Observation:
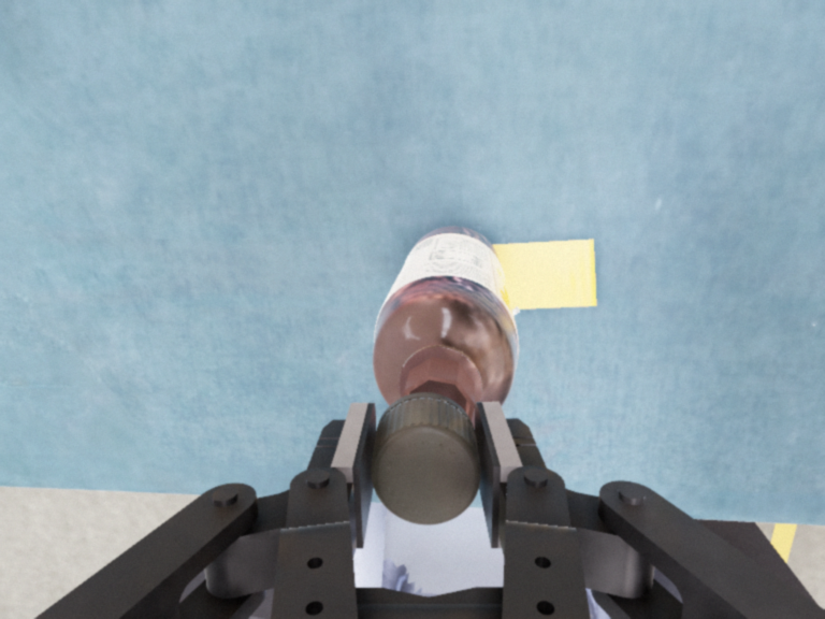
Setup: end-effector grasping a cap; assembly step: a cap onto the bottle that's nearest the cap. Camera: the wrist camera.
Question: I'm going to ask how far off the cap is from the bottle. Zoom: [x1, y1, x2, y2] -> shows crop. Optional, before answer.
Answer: [350, 360, 510, 520]
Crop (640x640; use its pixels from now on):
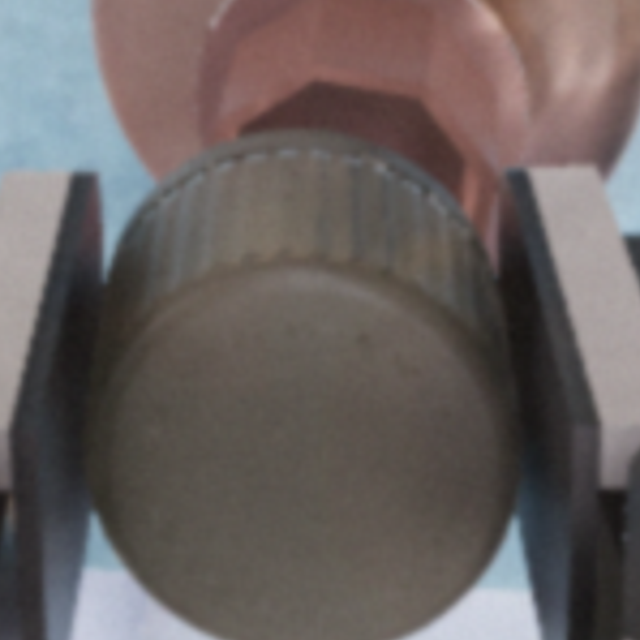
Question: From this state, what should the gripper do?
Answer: Swing the cap's back end 4° left and 2° to the far side, pivoting on its leading end. Shift the cap 2.3 mm right. Then push it straight on.
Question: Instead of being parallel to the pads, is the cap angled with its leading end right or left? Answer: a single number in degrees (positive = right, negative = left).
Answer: 0
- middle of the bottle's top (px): (346, 201)
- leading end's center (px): (302, 321)
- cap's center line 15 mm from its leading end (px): (302, 433)
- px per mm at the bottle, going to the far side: 10.9
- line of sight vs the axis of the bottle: 28°
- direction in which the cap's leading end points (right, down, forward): [0.02, -0.26, 0.96]
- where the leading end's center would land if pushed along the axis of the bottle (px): (319, 195)
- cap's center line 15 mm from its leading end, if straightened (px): (286, 438)
